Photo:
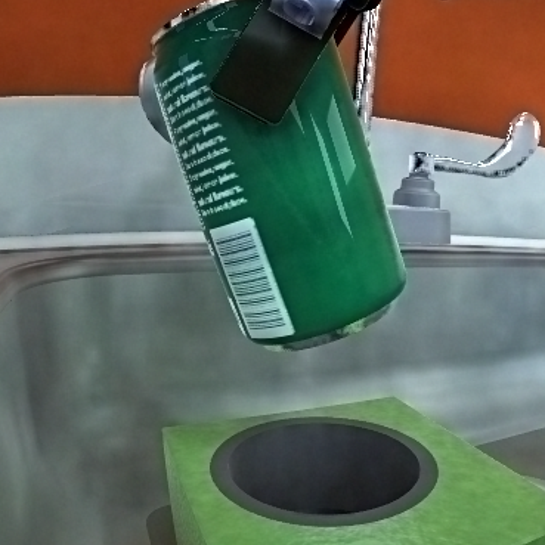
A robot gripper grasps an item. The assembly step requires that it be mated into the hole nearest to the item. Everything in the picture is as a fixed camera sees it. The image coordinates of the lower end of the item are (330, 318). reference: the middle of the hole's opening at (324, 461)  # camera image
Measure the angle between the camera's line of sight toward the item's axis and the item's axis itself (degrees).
73
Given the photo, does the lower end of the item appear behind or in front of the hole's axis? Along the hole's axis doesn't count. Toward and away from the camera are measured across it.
behind
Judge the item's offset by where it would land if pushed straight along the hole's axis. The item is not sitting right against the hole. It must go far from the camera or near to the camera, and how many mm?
Near to the camera, by 20.1 mm.
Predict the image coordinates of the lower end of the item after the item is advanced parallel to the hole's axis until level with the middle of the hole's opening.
(327, 435)
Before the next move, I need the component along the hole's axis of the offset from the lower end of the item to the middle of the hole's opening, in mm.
42.5
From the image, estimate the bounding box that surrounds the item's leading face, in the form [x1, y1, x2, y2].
[261, 289, 400, 354]
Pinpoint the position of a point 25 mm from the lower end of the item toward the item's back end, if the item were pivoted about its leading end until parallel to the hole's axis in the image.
(333, 243)
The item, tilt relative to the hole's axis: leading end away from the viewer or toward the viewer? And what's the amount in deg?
5 degrees away
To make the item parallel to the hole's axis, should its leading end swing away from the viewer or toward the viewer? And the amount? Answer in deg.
5 degrees toward
